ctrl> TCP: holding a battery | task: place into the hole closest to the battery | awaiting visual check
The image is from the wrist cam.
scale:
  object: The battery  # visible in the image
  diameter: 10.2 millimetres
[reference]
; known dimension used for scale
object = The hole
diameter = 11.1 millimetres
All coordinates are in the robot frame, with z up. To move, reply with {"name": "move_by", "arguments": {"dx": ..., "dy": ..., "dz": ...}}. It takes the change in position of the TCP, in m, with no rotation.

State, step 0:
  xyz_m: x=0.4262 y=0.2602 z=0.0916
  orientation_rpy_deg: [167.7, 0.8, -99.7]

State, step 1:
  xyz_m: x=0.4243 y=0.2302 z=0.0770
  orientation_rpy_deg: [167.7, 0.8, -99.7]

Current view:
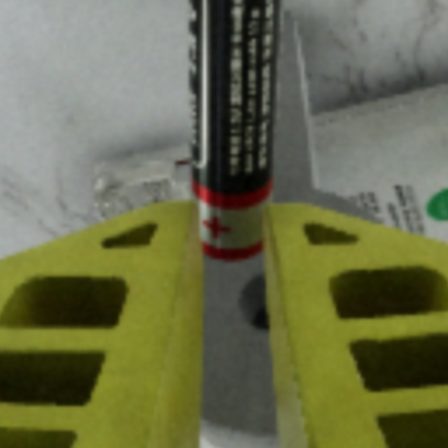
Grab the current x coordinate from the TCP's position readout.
0.4243
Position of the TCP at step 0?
x=0.4262 y=0.2602 z=0.0916
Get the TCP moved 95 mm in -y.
{"name": "move_by", "arguments": {"dx": 0.0000, "dy": -0.0950, "dz": 0.0000}}
